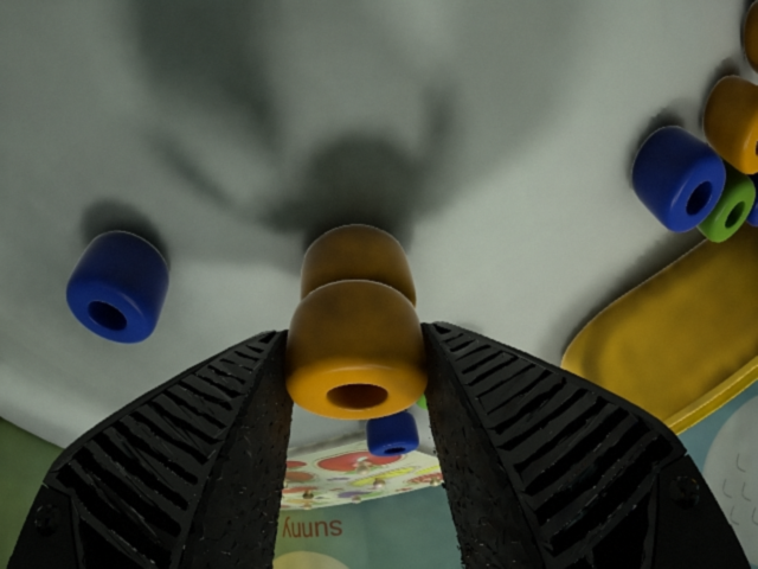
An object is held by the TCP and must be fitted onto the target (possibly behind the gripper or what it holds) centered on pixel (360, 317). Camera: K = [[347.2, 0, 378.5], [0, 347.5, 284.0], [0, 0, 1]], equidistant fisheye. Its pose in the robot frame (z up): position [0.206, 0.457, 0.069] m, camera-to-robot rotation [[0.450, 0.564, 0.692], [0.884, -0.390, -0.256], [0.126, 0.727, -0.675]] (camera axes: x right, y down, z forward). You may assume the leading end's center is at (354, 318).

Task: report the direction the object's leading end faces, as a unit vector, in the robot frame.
[0.03, 0.05, -1.00]
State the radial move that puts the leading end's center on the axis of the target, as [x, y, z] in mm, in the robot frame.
[3.5, -0.2, 0.0]
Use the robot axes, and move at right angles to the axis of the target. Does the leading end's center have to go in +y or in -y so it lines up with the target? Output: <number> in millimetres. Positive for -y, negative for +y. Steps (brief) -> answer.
Move right ≈ 1.3 mm, along [0.44, 0.90, 0.00]
Move away from the camera ≈ 3.2 mm, along [0.90, -0.44, 0.00]
y: 1.3 × 0.9 + 3.2 × -0.44 = -0.2 mm
So: 0.2
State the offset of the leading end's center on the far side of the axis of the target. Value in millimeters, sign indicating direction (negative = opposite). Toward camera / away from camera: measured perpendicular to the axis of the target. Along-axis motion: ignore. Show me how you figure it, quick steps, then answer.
Leading end at (354, 318), target at (360, 317)
Gap along the axis ≈ 2.4 mm
Pushed straight on, it lands at (353, 309)
Its miss has a component of 8.8 px toward the camera
Scale that way ≈ 2.71 px/mm
Offset = 8.8 / 2.71 = 3.2 mm
So: -3.2
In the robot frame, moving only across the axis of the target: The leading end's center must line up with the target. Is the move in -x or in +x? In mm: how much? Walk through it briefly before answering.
Move right ≈ 1.3 mm, along [0.44, 0.90, 0.00]
Move away from the camera ≈ 3.2 mm, along [0.90, -0.44, 0.00]
x: 1.3 × 0.44 + 3.2 × 0.9 = 3.5 mm
So: +x, 3.5 mm
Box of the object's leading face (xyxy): [294, 275, 414, 350]
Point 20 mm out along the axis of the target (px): (369, 396)
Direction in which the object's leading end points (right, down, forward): [-0.07, -0.73, 0.68]
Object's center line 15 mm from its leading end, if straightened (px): (360, 378)
